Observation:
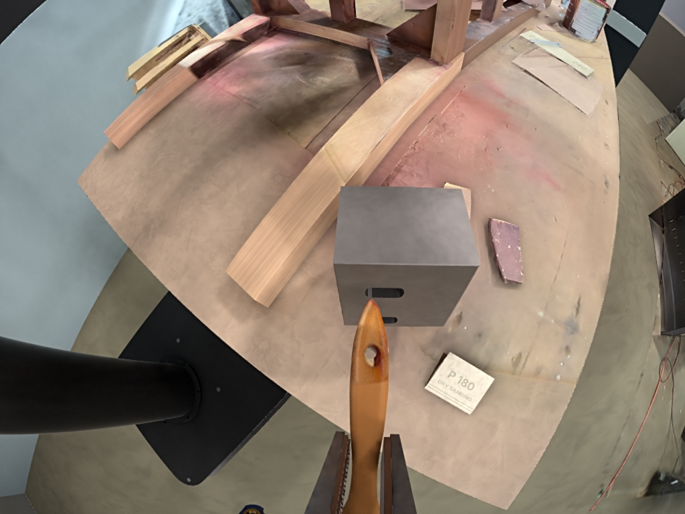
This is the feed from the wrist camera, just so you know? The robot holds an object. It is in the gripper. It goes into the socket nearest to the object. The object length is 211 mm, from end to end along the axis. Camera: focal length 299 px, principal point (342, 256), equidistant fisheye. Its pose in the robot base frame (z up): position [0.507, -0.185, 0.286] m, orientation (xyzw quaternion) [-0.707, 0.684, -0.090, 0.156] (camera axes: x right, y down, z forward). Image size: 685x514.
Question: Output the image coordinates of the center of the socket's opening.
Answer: (384, 293)

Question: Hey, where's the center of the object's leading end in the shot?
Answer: (371, 299)

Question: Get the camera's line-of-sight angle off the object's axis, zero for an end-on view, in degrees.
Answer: 68.9 deg

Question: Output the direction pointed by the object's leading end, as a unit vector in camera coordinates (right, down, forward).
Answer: [0.06, -0.87, 0.49]

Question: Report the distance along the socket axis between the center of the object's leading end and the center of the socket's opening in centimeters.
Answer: 0.79 cm

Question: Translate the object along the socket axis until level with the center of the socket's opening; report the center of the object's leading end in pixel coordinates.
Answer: (371, 287)

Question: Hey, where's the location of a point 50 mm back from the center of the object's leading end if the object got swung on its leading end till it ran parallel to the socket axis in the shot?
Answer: (368, 386)

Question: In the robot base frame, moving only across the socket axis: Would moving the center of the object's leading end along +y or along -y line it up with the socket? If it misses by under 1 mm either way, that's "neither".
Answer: -y

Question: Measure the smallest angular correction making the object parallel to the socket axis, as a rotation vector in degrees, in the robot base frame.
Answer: [0, 5, 0]

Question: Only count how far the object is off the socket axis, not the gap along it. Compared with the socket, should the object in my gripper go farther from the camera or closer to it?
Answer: It should go farther from the camera.

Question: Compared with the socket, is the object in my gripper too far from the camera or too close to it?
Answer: It's too close to the camera.

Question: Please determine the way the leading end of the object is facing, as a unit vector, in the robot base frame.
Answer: [0.99, 0.00, -0.16]

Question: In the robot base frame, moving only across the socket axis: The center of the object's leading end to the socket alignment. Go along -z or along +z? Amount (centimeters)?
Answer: -z, 0.62 cm

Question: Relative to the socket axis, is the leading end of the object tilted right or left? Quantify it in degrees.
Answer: 0.0 deg

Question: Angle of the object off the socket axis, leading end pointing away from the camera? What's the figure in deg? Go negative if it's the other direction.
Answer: -5.0

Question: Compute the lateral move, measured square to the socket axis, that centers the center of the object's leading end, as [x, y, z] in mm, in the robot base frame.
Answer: [-1.6, -7.7, -6.2]

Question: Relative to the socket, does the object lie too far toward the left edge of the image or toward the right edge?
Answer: It lies too far toward the left edge.

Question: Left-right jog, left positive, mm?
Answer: -7.6 mm
